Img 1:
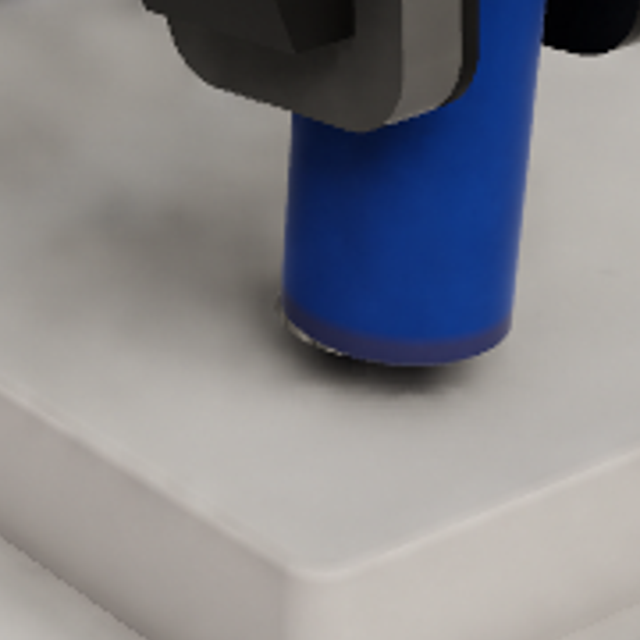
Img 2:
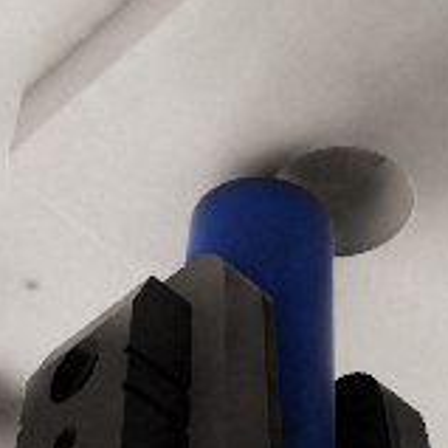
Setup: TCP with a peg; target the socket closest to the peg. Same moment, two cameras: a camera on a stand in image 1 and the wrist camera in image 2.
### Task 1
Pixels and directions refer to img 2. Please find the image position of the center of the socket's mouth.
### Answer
(339, 204)

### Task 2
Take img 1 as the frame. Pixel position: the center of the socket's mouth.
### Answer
(389, 312)

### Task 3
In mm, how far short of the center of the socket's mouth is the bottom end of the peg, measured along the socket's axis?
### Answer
4 mm

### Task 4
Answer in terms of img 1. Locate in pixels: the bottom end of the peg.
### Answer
(394, 313)

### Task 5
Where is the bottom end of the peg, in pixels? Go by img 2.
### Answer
(260, 227)

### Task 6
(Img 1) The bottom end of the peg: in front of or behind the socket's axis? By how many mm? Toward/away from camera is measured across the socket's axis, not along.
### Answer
in front, 9 mm

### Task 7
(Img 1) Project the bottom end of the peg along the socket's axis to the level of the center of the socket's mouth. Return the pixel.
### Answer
(391, 365)

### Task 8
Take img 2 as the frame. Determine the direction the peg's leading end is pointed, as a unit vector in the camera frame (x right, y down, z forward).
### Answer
[0.14, -0.65, 0.75]

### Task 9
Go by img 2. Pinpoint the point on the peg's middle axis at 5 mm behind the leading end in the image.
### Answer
(259, 258)

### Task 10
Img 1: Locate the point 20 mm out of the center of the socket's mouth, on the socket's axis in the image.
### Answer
(403, 65)

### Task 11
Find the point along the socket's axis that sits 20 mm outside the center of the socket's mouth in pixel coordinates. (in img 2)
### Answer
(353, 332)

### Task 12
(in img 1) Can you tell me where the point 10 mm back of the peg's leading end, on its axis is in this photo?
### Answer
(404, 188)

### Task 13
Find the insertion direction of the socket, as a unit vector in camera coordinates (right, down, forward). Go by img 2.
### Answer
[0.08, -0.64, 0.77]

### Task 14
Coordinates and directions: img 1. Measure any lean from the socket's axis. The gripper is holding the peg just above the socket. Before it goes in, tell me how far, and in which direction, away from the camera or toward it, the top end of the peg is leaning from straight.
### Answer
4 degrees, toward the camera

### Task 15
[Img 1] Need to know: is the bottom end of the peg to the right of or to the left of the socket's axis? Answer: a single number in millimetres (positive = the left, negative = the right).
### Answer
0

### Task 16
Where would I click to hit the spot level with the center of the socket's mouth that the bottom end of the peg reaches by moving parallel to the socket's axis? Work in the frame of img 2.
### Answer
(260, 203)

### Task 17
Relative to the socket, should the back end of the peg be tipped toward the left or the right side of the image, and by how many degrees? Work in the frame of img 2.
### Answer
Toward the right side, 4 degrees

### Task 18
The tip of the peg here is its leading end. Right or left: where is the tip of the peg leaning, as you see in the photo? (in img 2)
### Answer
right
